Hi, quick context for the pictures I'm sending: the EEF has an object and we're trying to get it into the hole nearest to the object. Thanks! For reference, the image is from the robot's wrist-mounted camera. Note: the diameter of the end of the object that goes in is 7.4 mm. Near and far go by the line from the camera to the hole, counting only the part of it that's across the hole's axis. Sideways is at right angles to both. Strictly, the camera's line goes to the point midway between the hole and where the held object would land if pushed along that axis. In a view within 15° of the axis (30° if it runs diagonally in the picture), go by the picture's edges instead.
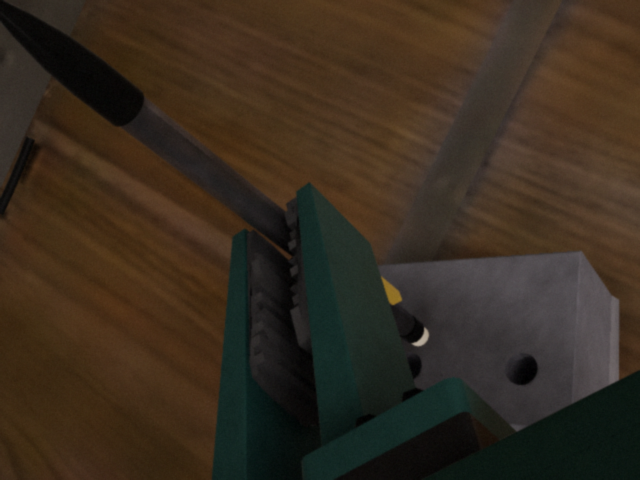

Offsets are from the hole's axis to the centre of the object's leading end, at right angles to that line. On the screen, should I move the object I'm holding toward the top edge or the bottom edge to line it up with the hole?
bottom
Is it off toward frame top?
Yes
